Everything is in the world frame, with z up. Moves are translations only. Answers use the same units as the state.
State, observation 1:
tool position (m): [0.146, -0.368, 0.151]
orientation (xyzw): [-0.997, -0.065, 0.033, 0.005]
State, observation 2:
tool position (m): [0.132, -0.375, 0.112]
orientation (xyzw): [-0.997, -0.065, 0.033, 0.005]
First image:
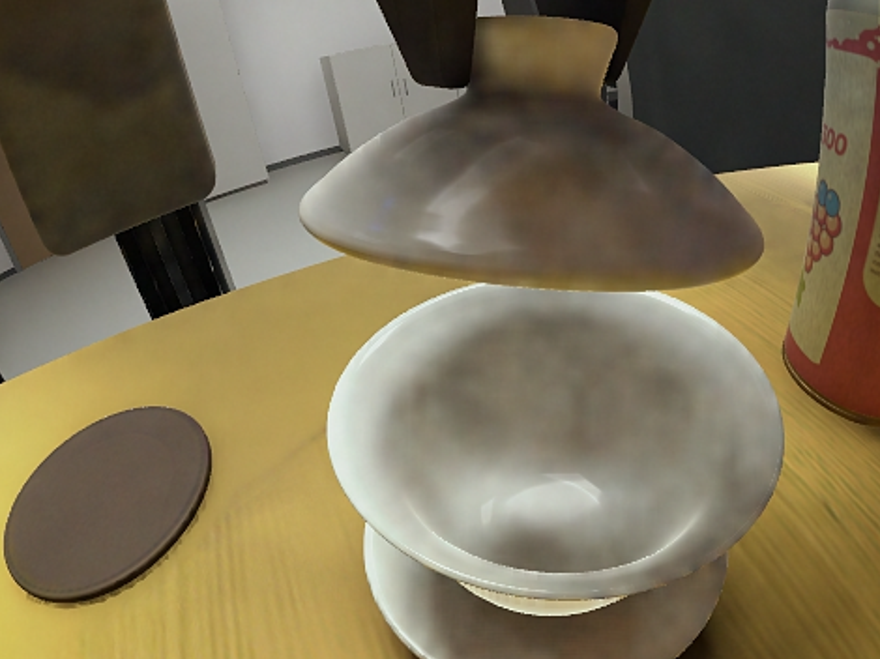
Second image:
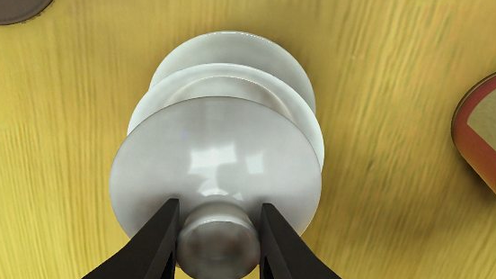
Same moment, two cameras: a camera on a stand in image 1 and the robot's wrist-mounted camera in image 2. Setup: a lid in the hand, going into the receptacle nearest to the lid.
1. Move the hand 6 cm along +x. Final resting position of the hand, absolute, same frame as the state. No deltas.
[0.192, -0.375, 0.112]
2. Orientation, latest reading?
[-0.997, -0.065, 0.033, 0.005]
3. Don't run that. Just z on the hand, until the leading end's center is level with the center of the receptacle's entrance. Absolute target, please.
[0.132, -0.375, 0.079]
